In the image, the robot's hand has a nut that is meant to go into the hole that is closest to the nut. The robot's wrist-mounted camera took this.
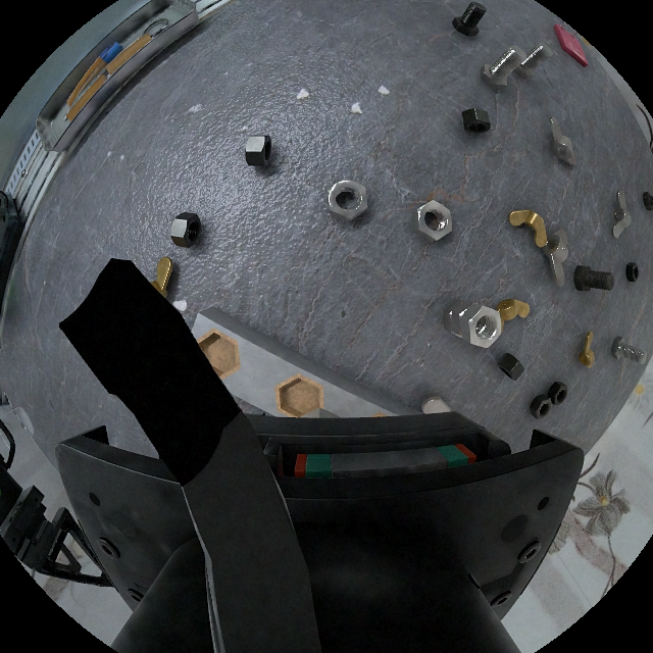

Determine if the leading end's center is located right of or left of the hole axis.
Right

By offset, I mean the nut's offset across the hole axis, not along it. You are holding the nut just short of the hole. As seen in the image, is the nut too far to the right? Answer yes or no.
Yes

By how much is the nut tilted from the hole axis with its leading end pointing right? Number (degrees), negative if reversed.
0

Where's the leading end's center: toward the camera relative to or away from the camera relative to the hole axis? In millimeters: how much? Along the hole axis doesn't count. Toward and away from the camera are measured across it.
0.5 mm away
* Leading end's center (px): (320, 428)
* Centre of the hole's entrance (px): (299, 398)
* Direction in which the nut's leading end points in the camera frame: [-0.01, -0.18, 0.98]
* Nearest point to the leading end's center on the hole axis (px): (294, 425)
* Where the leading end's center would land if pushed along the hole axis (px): (320, 401)
